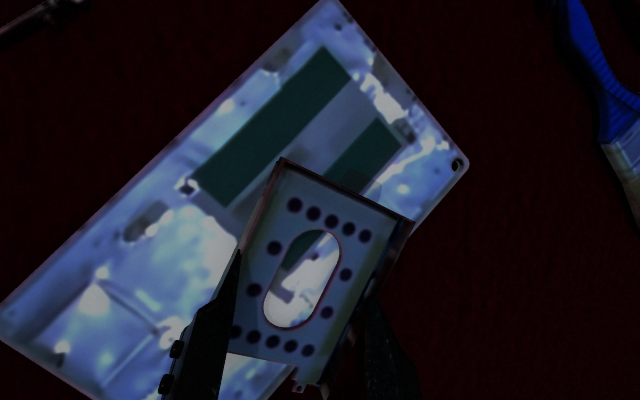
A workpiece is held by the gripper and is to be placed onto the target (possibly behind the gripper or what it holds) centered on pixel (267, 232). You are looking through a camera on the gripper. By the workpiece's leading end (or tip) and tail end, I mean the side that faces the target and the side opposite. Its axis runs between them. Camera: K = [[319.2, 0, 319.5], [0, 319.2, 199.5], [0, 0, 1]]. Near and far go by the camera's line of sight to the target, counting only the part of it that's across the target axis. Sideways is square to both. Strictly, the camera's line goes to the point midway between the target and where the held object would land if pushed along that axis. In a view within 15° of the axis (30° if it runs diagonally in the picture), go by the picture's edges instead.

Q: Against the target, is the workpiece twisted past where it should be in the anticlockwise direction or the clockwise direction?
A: anticlockwise
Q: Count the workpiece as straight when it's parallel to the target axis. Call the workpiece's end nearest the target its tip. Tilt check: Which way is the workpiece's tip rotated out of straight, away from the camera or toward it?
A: The tip is rotated 9° toward the camera.
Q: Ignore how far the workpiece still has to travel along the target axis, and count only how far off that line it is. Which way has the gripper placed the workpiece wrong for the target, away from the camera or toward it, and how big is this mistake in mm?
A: Away from the camera, 29.8 mm.
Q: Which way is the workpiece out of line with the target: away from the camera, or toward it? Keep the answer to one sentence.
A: It is out of line away from the camera.
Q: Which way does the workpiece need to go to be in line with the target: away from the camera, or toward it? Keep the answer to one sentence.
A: It needs to go toward the camera.
